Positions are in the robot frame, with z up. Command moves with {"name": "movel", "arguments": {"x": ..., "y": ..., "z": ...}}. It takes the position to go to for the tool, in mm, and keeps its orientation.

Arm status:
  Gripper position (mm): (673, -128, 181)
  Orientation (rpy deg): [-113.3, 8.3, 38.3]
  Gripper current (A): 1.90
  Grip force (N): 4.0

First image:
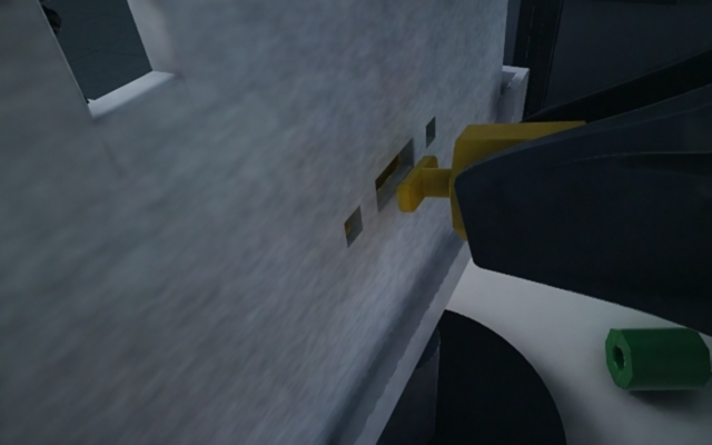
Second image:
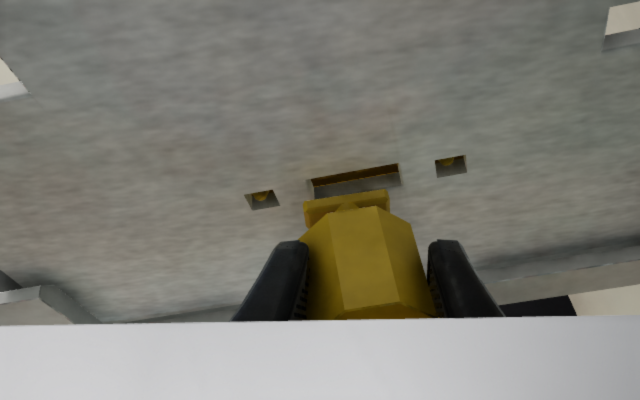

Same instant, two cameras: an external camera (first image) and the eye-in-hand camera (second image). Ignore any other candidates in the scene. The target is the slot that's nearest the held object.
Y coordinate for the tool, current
-128
